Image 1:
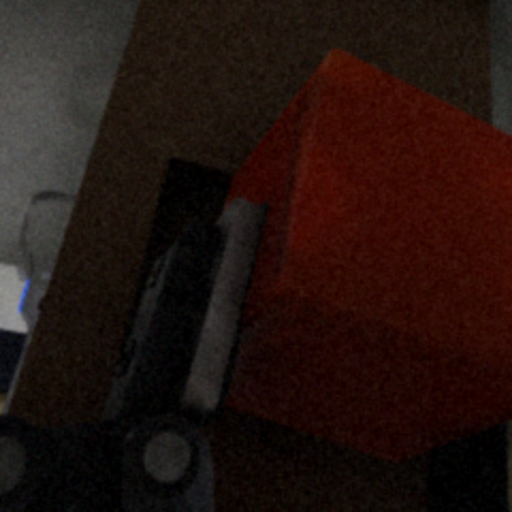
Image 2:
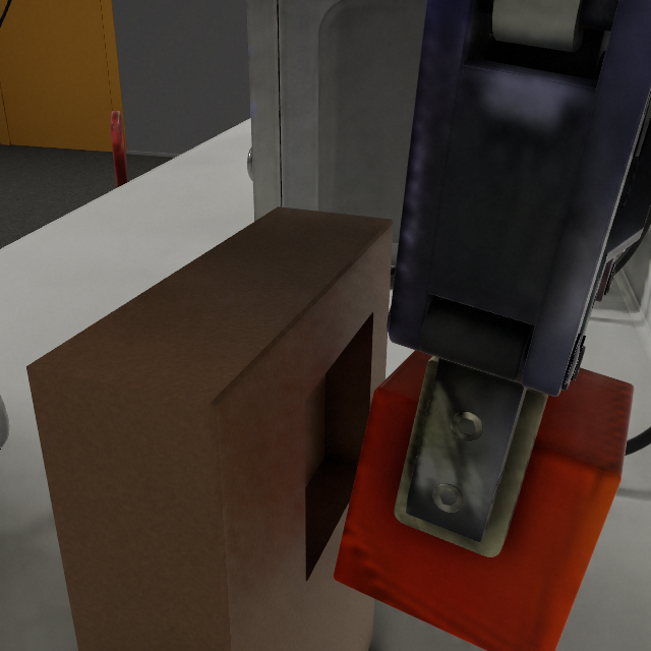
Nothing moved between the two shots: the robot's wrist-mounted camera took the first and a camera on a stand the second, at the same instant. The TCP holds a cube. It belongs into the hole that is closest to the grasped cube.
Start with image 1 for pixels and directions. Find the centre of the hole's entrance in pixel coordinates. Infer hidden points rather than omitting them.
[254, 283]
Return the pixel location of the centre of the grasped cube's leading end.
[309, 311]
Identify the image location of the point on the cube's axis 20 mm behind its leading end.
[355, 275]
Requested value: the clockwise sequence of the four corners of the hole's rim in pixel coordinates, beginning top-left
[169, 155], [364, 209], [346, 423], [112, 378]
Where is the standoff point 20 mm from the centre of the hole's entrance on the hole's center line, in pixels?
[281, 257]
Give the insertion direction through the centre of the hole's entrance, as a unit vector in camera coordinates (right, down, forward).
[-0.36, 0.46, 0.81]
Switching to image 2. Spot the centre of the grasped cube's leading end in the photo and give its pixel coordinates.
[389, 442]
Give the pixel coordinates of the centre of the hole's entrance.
[341, 439]
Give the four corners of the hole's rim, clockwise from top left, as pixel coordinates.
[373, 310], [367, 467], [305, 583], [305, 400]
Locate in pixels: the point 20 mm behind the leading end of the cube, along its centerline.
[468, 472]
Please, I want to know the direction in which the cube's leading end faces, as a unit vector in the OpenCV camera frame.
[-0.89, -0.30, 0.33]
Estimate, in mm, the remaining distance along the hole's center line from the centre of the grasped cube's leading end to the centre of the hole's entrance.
15 mm
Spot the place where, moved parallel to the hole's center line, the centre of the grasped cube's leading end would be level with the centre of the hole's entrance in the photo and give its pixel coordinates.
[330, 430]
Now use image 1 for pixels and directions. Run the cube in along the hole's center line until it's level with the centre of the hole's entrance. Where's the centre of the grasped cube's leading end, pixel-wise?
[286, 327]
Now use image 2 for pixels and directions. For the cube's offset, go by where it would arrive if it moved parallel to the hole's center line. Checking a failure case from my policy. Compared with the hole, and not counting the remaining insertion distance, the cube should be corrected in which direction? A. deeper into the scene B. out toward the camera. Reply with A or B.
A
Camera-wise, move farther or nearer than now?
Farther
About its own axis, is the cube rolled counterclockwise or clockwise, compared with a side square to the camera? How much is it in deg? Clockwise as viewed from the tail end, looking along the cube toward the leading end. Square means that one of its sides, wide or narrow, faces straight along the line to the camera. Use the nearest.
30.4 deg counterclockwise
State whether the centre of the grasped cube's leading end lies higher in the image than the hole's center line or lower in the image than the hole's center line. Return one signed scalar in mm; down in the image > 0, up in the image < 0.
-2
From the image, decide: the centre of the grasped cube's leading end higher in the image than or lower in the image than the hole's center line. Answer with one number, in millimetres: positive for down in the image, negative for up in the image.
-2
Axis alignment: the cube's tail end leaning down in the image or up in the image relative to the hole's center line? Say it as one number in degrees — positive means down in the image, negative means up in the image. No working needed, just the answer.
9.2
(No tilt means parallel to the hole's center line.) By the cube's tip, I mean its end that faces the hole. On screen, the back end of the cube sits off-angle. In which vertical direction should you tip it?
Up
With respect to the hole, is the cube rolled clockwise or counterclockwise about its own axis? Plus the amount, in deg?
6.0 deg clockwise
